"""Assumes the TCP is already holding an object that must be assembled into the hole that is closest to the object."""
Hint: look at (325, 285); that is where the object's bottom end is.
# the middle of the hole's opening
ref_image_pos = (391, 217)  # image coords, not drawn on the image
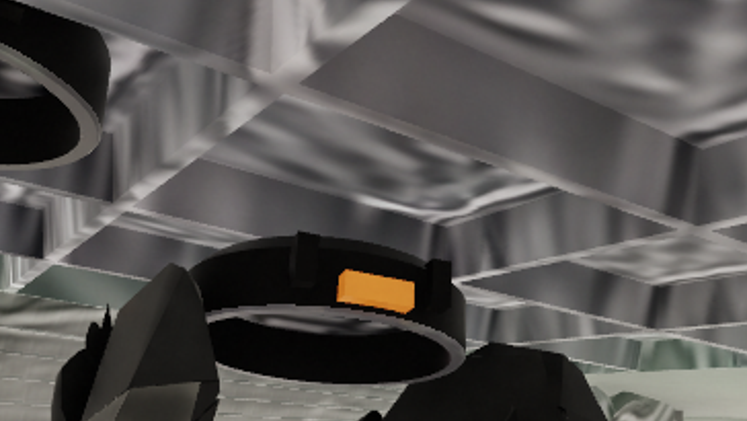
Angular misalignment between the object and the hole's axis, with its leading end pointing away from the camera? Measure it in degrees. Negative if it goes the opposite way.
8

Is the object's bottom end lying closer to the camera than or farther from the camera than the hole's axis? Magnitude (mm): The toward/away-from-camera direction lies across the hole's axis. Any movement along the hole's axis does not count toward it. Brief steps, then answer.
Leading end at (325, 285), hole at (391, 217)
Gap along the axis ≈ 9.5 mm
Pushed straight in, it lands at (330, 231)
Its miss has a component of 18.8 px farther from the camera
Scale that way ≈ 1.75 px/mm
Offset = 18.8 / 1.75 = 10.7 mm
Answer: Farther, 10.7 mm

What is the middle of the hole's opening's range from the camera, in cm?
12.2 cm

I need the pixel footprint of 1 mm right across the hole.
6.4

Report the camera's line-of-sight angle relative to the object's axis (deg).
70°

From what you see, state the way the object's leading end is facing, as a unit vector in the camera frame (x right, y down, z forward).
[0.06, -0.95, 0.30]

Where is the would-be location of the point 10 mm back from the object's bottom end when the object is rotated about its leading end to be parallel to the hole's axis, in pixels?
(320, 344)
